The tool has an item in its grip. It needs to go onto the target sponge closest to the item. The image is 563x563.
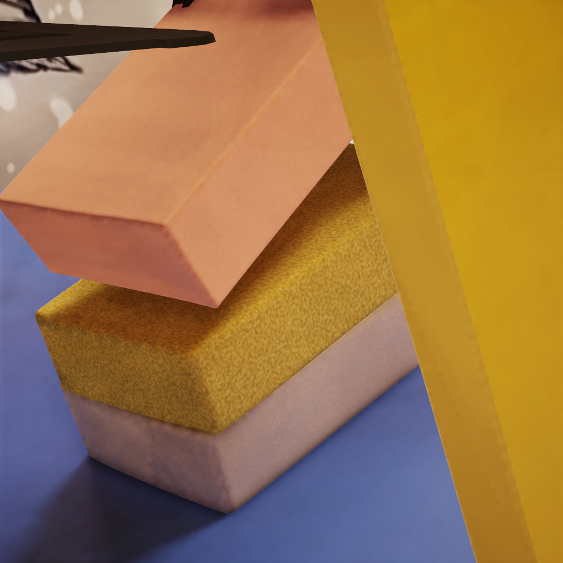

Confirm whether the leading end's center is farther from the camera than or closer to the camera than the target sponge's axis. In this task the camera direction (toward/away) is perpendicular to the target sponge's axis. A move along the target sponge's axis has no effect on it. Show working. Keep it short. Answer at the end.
Leading end at (236, 165), target sponge at (242, 229)
Gap along the axis ≈ 20.6 mm
Pushed straight on, it lands at (257, 231)
Its miss has a component of 6.8 px closer to the camera
Scale that way ≈ 1.42 px/mm
Offset = 6.8 / 1.42 = 4.8 mm
=> closer
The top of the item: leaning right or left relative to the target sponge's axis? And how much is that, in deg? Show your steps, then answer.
Leading end at (236, 165)
30 mm back along its center line: (184, 81)
If it were straight, that would be at (203, 65)
The difference has a component of 23.0 px left
At about 3.78 px/mm, that's 23.0 / 3.78 = 6.1 mm
Its top leans asin(6.1 / 30) = 12° that way, so its leading end points right
=> 12° left
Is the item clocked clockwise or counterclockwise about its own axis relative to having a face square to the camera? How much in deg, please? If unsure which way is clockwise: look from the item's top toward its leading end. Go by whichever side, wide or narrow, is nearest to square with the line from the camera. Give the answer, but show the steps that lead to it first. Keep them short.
Across its leading end, its midline runs from (127, 293) to (334, 49)
Square to the camera, that would run from (81, 260) to (391, 70)
So it's rolled about 33° counterclockwise
=> 33° counterclockwise
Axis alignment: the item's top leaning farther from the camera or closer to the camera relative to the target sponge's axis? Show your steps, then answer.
If it were straight, the item would be seen about 69° from end-on
It's seen about 60° from end-on
Its top leans 69 - 60 = 9° closer to the camera, so its leading end points farther from the camera
=> closer
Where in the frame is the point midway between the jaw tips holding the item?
(259, 79)
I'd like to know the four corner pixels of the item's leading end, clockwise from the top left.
(251, 47), (427, 51), (218, 309), (47, 278)
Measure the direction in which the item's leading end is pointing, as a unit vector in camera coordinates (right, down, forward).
[0.44, 0.71, 0.56]
